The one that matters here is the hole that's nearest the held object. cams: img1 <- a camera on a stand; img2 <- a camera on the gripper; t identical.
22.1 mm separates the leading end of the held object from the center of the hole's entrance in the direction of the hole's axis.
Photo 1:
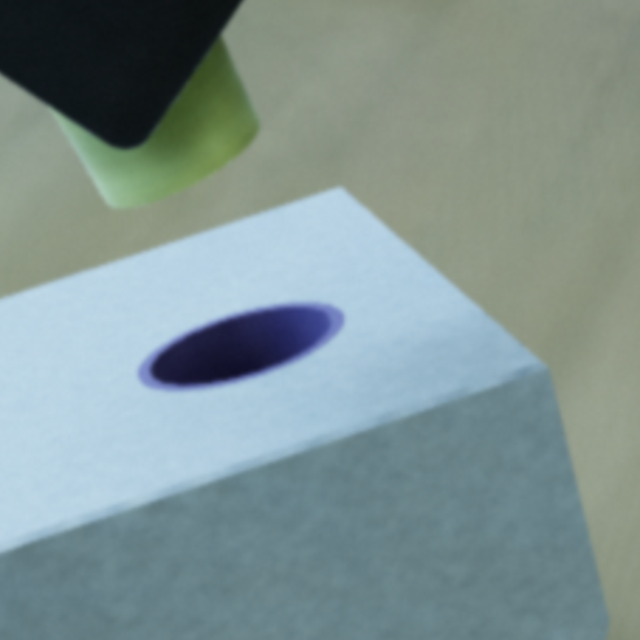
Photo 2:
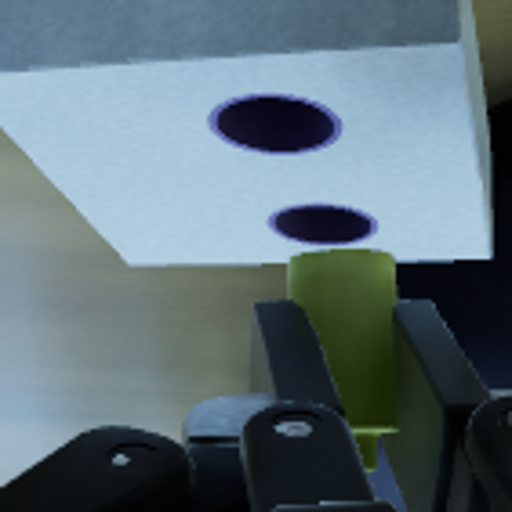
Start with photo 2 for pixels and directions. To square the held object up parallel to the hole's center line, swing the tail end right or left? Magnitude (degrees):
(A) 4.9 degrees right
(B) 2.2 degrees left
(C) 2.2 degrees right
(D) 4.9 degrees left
D
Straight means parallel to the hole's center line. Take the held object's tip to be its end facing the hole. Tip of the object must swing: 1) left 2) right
2
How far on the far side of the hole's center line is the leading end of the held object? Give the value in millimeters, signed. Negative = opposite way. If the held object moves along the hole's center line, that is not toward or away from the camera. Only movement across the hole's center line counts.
-1.2
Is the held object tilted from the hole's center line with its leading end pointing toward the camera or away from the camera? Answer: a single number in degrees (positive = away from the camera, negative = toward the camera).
-10.2
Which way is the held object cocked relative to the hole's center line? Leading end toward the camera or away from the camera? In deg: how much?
toward, 10.2 degrees
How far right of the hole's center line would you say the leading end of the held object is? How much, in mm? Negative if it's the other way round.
11.4
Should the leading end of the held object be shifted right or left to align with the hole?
left
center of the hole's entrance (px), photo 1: (240, 345)
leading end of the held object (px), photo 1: (183, 162)
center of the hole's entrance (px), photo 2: (275, 125)
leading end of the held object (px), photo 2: (341, 257)
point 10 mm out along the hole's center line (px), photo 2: (271, 182)
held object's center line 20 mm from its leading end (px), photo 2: (344, 391)
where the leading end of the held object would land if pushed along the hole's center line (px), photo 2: (347, 126)
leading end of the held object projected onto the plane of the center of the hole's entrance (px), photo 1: (248, 382)
